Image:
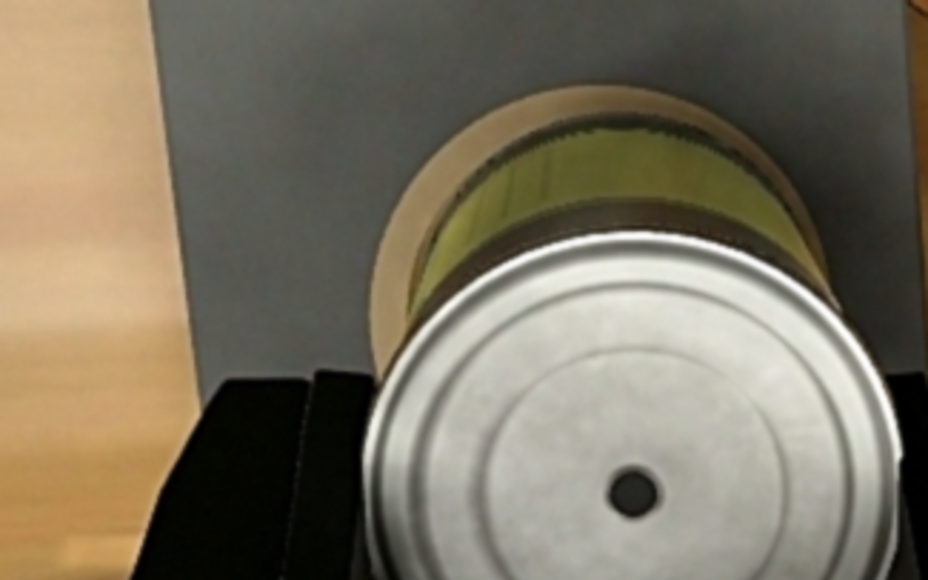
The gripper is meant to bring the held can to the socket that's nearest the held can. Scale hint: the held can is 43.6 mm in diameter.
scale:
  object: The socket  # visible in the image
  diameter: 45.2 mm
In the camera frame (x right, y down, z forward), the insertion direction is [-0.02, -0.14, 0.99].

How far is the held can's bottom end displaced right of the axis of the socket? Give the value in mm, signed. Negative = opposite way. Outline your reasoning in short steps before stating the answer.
Leading end at [618, 307], socket at [601, 318]
Gap along the axis ≈ 10.6 mm
Pushed straight in, it lands at [617, 296]
Its miss has a component of 16.5 px right
Scale that way ≈ 8.62 px/mm
Offset = 16.5 / 8.62 = 1.9 mm
Answer: +1.9
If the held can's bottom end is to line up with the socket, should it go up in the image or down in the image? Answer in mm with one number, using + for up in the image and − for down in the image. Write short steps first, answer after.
Leading end at [618, 307], socket at [601, 318]
Gap along the axis ≈ 10.6 mm
Pushed straight in, it lands at [617, 296]
Its miss has a component of 22.6 px up in the image
Scale that way ≈ 8.56 px/mm
Offset = 22.6 / 8.56 = 2.6 mm
Answer: -2.6
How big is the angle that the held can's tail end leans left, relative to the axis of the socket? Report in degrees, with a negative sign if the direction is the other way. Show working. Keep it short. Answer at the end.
Leading end at [618, 307]
50 mm back along its center line: [630, 454]
If it were straight, that would be at [621, 380]
The difference has a component of 8.2 px right
At about 11.9 px/mm, that's 8.2 / 11.9 = 0.7 mm
Its tail end leans asin(0.7 / 50) = 1° that way, so its leading end points left
Answer: -1
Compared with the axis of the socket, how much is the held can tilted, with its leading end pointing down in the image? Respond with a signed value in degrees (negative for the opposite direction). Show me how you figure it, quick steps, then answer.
Leading end at [618, 307]
50 mm back along its center line: [630, 454]
If it were straight, that would be at [621, 380]
The difference has a component of 74.7 px down in the image
At about 11.72 px/mm, that's 74.7 / 11.72 = 6.4 mm
Its tail end leans asin(6.4 / 50) = 7° that way, so its leading end points up in the image
Answer: -7
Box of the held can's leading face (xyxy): [420, 110, 814, 492]
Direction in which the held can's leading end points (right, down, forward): [-0.03, -0.27, 0.96]
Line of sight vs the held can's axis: 14°
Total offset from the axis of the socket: 3.3 mm
